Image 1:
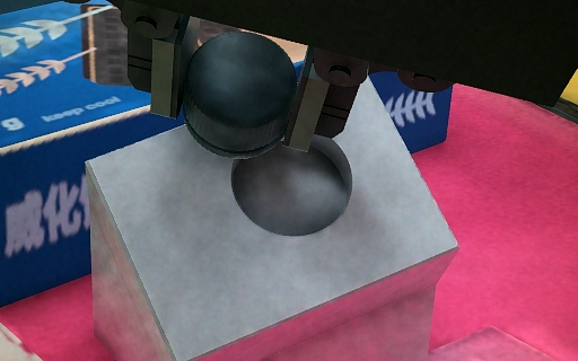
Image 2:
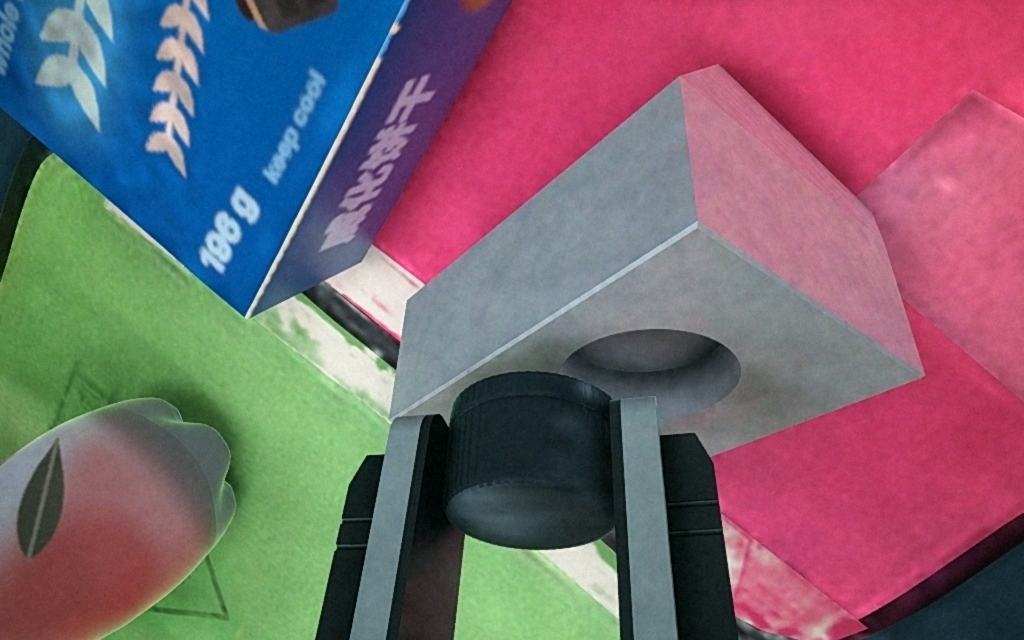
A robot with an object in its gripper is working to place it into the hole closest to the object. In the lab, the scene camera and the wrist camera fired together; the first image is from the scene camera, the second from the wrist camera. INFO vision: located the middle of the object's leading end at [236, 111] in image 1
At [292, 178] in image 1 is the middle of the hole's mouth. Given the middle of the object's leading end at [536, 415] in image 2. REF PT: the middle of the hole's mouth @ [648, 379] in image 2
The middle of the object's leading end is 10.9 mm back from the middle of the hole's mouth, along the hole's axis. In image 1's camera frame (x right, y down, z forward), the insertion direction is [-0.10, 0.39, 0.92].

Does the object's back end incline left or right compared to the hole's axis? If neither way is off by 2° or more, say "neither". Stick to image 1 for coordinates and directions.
neither
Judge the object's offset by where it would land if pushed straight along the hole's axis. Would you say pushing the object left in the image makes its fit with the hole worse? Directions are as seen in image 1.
Yes
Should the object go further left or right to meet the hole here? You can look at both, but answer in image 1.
right
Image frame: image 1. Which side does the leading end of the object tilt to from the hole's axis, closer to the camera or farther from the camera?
Closer
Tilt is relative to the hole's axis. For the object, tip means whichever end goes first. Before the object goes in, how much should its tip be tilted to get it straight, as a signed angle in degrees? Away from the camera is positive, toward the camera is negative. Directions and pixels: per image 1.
+3°
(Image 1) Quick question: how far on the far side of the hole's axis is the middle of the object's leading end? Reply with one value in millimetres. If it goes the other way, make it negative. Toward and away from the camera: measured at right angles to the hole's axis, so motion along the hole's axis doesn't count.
10.7
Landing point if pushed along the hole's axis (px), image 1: [234, 129]
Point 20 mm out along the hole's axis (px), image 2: [655, 484]
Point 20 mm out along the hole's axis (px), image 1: [300, 147]
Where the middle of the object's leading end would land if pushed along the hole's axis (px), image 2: [538, 359]
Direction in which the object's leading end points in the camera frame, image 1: [-0.12, 0.43, 0.89]
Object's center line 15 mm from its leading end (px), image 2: [533, 500]
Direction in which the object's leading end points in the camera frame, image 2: [0.05, -0.79, 0.61]
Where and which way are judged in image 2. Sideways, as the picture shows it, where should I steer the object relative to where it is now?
Further right
